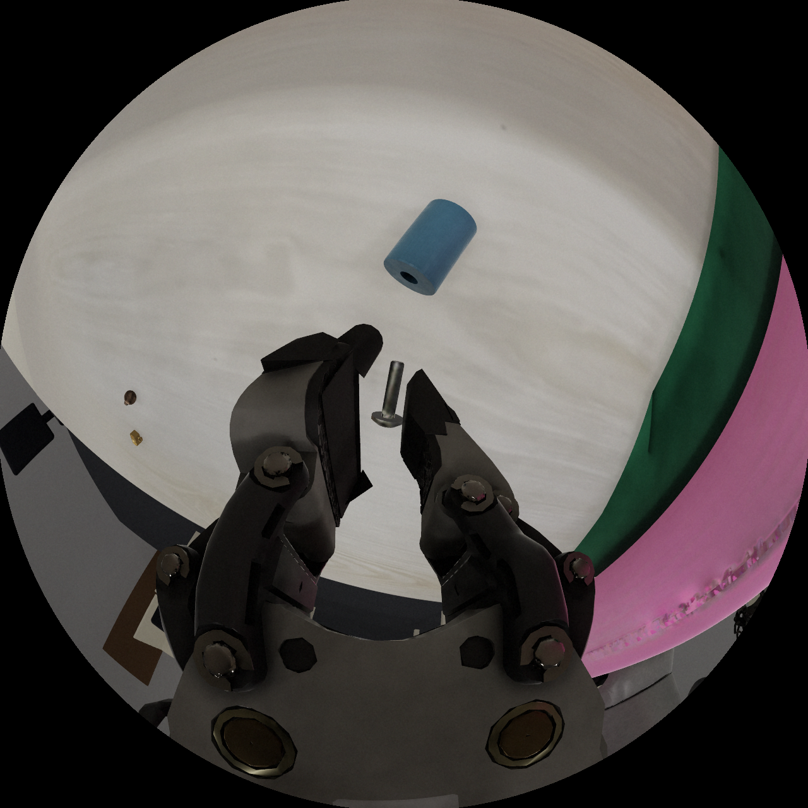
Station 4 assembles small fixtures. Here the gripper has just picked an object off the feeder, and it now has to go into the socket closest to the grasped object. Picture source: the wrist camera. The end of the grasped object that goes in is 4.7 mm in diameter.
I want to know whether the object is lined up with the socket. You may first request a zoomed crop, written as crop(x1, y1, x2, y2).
crop(270, 250, 490, 470)
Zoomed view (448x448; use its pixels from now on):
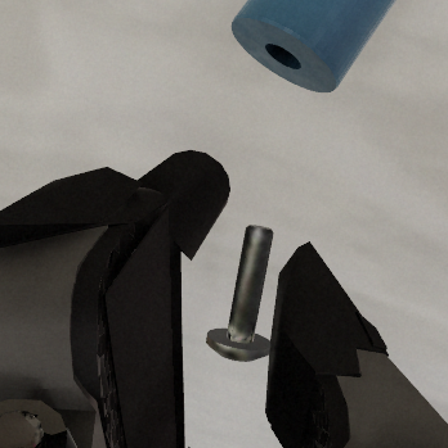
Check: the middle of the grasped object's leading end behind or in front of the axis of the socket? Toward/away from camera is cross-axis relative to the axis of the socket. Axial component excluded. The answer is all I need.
behind
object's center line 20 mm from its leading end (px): (239, 339)
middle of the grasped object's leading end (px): (260, 227)
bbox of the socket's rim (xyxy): [265, 43, 300, 69]
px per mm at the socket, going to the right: 6.4
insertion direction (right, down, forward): [0.53, -0.85, -0.04]
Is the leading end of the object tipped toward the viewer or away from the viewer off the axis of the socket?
toward
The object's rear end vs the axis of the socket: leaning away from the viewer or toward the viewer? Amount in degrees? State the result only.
away, 9°
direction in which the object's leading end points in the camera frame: [0.19, -0.95, -0.24]
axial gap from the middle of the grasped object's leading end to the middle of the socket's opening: 24 mm
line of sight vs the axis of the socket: 70°
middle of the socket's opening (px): (283, 56)
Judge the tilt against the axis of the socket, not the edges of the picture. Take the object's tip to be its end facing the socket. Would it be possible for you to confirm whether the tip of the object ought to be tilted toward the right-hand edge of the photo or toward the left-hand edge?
It ought to be tilted toward the right-hand edge.
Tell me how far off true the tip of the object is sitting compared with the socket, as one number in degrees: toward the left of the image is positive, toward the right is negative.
22°
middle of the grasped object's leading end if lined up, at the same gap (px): (198, 182)
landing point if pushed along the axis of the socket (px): (333, 112)
